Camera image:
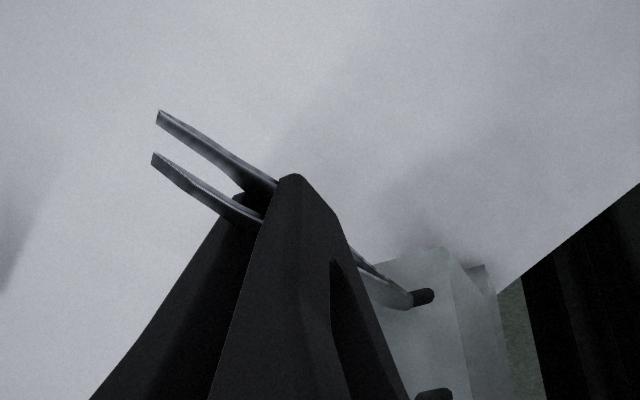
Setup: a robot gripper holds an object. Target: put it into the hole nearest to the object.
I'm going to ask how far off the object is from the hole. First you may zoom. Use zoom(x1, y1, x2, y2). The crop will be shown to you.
zoom(330, 240, 450, 360)
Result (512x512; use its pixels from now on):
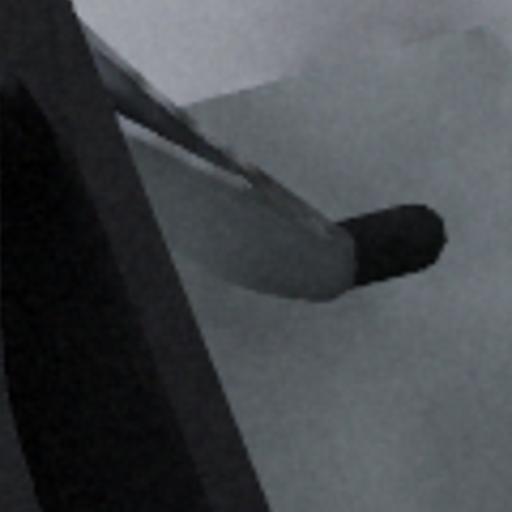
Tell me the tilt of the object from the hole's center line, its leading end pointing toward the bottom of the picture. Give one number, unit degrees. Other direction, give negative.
-1.9
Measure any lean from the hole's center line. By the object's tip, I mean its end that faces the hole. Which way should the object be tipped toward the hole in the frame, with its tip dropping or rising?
dropping
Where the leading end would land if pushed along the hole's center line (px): x=332, y=292
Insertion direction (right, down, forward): [0.42, 0.41, 0.81]
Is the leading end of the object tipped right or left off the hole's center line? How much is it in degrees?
2.7 degrees right
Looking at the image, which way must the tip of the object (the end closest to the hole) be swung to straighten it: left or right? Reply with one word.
left
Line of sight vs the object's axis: 25.8 degrees
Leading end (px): x=326, y=286
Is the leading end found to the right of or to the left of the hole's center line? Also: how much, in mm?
2.2 mm left
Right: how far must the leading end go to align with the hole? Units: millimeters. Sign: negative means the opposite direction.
2.2
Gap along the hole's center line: 1.0 mm
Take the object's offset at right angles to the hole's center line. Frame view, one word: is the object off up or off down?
down
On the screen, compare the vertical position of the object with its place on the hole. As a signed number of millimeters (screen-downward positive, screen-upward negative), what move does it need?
-2.1 mm
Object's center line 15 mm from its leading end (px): x=215, y=211
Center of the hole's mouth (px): x=370, y=248
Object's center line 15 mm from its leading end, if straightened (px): x=228, y=199
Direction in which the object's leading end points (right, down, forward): [0.46, 0.37, 0.80]
